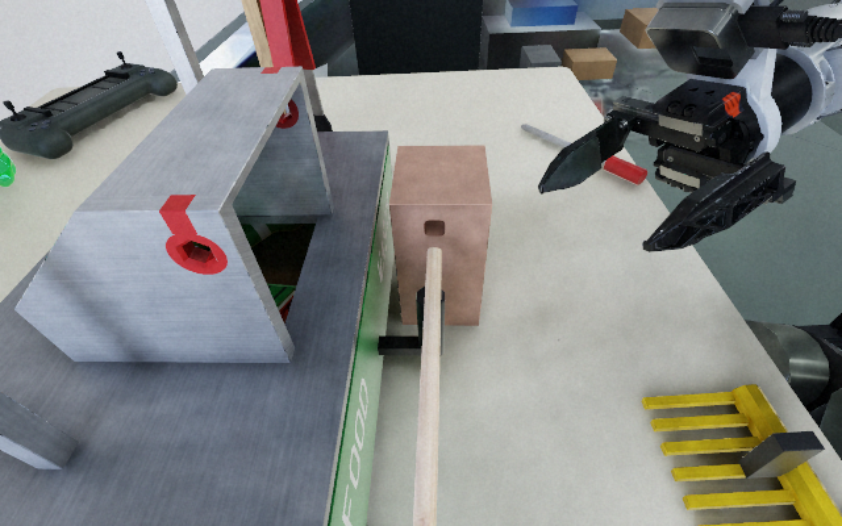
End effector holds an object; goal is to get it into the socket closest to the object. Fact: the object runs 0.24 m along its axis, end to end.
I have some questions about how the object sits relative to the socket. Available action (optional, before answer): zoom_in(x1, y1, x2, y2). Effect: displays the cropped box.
zoom_in(360, 180, 500, 320)
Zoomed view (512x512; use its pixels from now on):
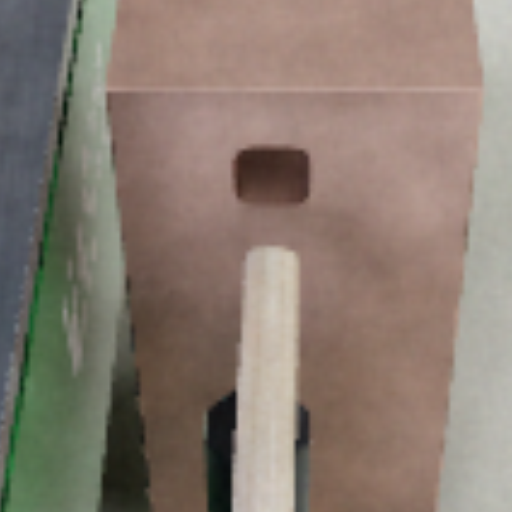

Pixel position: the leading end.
(271, 266)

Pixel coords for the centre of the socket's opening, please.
(272, 176)

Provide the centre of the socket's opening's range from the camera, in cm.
24.7 cm

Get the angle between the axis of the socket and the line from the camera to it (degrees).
41°

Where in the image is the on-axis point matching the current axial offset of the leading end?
(269, 274)

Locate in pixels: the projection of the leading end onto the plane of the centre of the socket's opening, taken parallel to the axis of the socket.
(274, 168)

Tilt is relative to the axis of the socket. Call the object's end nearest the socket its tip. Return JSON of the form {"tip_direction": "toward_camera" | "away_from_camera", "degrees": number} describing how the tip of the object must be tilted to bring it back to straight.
{"tip_direction": "toward_camera", "degrees": 6}
